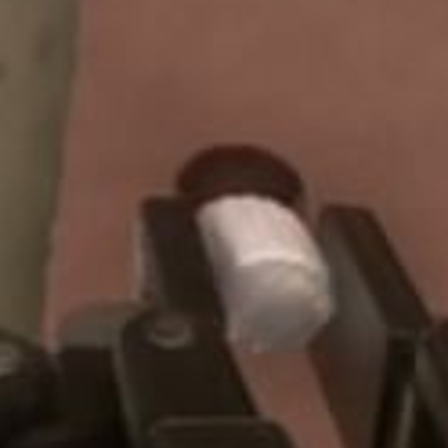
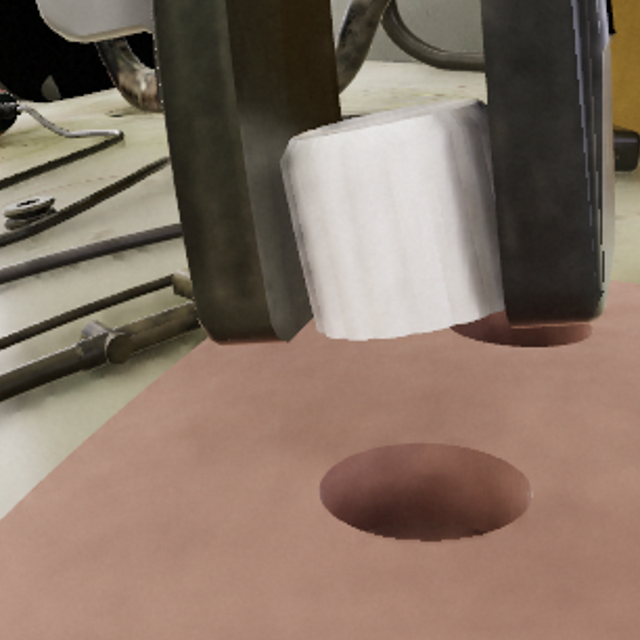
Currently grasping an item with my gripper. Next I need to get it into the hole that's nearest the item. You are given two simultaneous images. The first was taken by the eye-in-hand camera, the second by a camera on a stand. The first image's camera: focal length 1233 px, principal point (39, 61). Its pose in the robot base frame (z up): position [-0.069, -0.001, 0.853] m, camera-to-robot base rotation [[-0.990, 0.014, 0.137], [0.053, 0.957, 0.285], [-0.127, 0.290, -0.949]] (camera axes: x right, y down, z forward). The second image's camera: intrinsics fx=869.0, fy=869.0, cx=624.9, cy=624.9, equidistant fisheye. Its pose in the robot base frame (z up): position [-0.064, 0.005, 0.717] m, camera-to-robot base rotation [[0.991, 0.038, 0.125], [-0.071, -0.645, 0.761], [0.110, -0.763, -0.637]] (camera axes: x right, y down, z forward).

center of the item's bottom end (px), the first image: (242, 248)
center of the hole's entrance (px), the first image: (238, 198)
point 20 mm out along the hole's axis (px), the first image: (242, 256)
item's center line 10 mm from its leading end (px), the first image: (260, 281)
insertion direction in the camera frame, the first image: [0.13, -0.29, 0.95]
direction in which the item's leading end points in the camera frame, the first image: [-0.08, -0.29, 0.95]
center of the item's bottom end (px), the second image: (423, 301)
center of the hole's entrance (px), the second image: (425, 487)
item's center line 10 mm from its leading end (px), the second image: (400, 187)
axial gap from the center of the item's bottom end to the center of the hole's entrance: 18.4 mm
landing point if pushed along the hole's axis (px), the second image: (424, 489)
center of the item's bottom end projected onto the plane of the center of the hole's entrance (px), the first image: (238, 196)
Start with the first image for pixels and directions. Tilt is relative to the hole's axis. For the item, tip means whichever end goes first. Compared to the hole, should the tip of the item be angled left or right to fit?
Right.
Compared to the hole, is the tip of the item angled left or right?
Left.
